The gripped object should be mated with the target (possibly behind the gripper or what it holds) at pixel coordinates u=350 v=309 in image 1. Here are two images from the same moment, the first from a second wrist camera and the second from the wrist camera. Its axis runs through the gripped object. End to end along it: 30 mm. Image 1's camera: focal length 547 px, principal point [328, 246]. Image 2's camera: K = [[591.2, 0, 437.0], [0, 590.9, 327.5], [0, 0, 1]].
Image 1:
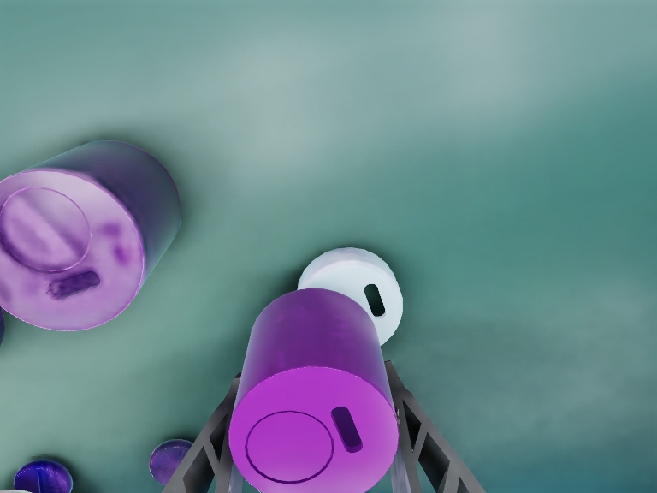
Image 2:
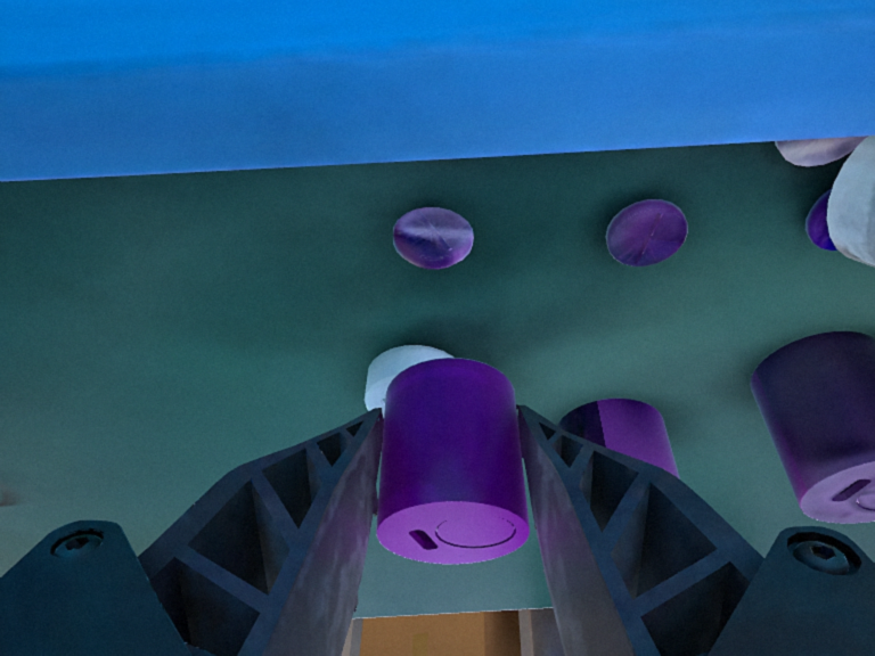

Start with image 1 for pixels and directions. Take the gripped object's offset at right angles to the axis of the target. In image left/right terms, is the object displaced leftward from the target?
Yes
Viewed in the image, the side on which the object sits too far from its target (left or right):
Left
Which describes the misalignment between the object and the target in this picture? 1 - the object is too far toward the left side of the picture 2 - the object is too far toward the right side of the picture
1
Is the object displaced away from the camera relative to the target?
Yes
